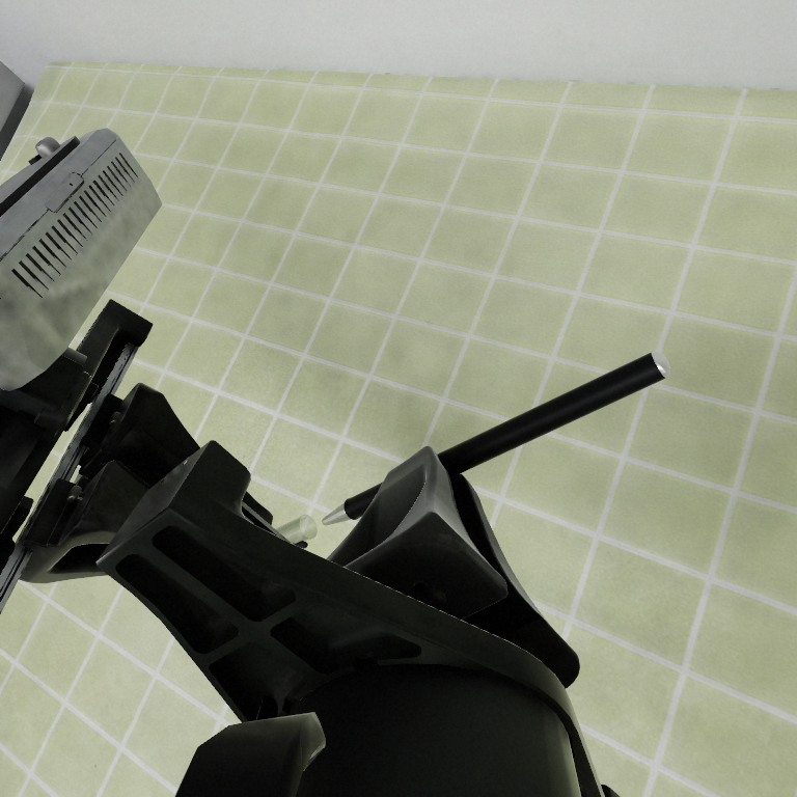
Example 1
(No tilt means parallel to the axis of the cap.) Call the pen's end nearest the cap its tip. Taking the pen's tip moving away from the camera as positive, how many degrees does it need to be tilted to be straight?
-5°
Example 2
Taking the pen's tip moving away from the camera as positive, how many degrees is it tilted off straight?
5°
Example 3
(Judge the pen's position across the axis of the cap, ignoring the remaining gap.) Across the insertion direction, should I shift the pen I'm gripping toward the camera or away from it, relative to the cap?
I should shift it toward the camera.
